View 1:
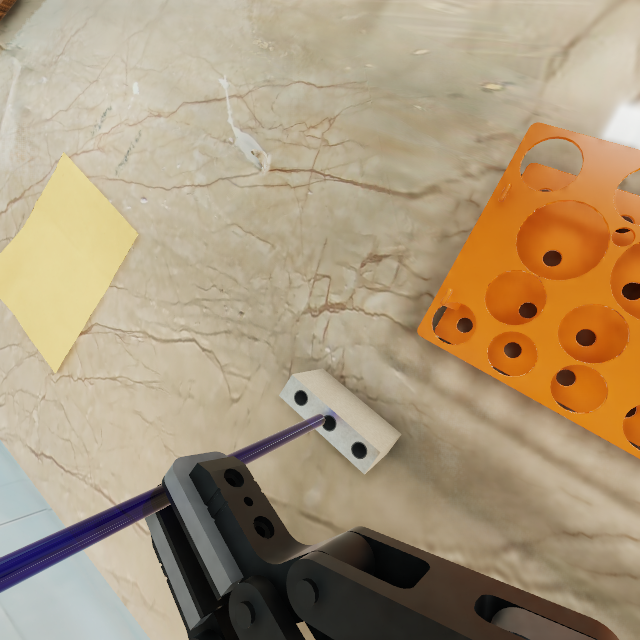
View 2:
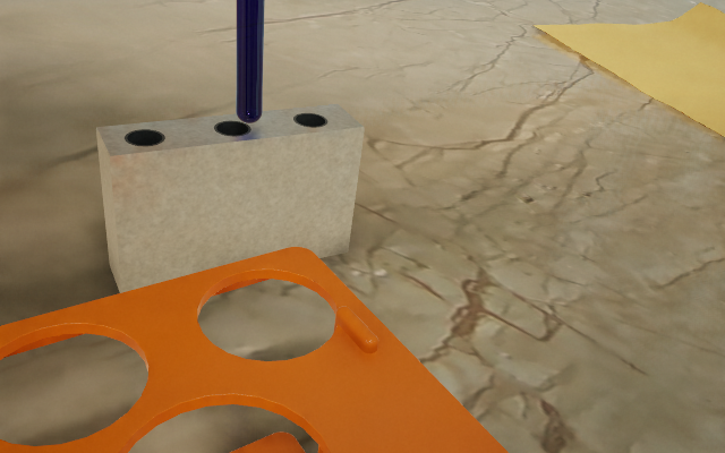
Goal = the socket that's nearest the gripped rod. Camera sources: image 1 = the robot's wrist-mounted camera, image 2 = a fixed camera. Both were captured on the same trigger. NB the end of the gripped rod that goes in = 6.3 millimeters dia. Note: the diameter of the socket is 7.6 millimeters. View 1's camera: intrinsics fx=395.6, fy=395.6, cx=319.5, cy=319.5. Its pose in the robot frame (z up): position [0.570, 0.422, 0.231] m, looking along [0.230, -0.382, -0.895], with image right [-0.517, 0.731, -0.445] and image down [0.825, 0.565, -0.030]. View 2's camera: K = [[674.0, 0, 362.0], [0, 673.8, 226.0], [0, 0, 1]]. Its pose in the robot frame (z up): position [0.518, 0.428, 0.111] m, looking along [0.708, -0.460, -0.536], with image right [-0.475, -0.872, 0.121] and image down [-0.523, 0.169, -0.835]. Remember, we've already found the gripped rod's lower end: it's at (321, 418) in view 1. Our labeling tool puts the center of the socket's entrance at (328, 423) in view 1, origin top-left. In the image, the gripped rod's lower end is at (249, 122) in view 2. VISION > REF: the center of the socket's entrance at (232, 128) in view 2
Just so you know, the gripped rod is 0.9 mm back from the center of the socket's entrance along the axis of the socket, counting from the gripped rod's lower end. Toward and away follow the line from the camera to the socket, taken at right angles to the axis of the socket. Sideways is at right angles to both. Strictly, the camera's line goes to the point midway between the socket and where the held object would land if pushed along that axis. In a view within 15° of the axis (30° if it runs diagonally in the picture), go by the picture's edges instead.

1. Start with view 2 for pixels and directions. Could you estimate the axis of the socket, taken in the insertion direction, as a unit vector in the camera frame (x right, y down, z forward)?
[-0.12, 0.84, 0.54]

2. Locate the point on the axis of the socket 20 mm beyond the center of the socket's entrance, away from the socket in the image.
(234, 47)

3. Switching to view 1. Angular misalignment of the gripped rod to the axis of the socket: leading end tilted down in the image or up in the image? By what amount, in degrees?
Up, 1 degree

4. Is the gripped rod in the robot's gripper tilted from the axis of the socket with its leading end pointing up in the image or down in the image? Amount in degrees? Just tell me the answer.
Up, 1 degree

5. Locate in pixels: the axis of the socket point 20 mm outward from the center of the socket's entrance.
(311, 431)

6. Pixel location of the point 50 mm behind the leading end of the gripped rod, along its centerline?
(270, 443)

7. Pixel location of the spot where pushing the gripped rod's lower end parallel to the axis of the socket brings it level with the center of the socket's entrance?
(322, 418)

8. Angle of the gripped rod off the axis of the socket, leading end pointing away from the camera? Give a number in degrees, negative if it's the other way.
1

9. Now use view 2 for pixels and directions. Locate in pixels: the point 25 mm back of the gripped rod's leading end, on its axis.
(250, 20)

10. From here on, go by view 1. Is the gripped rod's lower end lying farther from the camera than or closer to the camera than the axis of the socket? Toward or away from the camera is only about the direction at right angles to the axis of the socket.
Farther

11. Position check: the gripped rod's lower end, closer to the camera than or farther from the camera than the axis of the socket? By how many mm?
Farther, 2.5 mm

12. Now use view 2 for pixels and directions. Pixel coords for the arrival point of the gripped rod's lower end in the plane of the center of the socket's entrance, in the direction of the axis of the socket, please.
(248, 125)
